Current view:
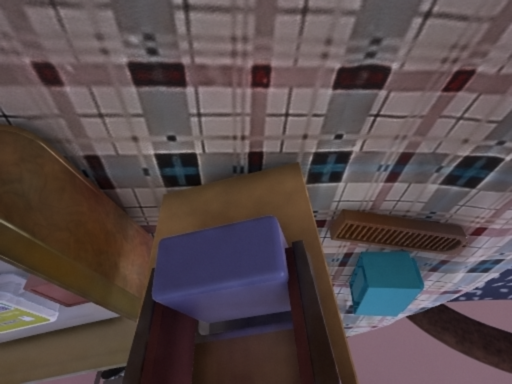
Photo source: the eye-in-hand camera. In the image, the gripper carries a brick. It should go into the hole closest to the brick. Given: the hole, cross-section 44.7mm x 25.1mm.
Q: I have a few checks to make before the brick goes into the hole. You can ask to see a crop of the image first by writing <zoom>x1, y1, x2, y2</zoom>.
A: <zoom>150, 134, 400, 384</zoom>
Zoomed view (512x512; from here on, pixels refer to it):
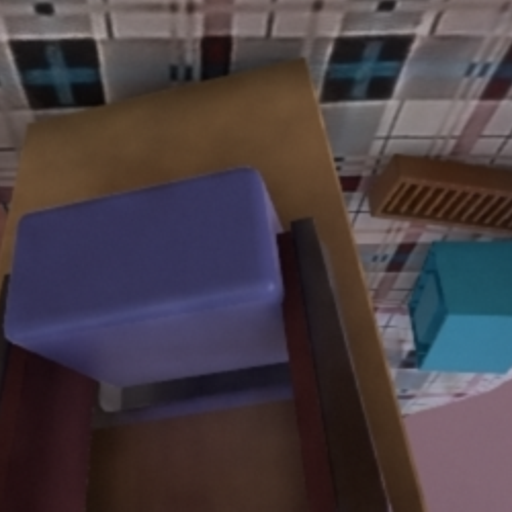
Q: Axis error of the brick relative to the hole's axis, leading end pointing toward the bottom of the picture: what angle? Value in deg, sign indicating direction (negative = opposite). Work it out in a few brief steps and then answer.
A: Leading end at (206, 322)
30 mm back along its center line: (154, 271)
If it were straight, that would be at (155, 251)
The difference has a component of 19.7 px toward the bottom of the picture
At about 5.89 px/mm, that's 19.7 / 5.89 = 3.3 mm
Its tail end leans asin(3.3 / 30) = 6° that way, so its leading end points toward the top of the picture
=> -6
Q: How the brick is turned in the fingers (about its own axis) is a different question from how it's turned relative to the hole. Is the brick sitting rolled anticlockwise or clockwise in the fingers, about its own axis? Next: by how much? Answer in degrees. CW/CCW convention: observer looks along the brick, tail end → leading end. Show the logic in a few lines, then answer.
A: Across its leading end, its midline runs from (114, 338) to (303, 305)
Square in the fingers, that would run from (114, 337) to (303, 306)
So it's rolled about 0°
=> 0°
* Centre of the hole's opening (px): (206, 328)
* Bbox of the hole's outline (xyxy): [98, 251, 330, 413]
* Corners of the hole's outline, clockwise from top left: (105, 289), (305, 251), (330, 376), (98, 413)
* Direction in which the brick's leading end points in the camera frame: [0.25, 0.55, 0.80]
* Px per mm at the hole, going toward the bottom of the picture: 5.0
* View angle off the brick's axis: 21°
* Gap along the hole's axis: 2.3 mm
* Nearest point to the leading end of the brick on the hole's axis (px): (203, 324)
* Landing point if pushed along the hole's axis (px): (209, 326)
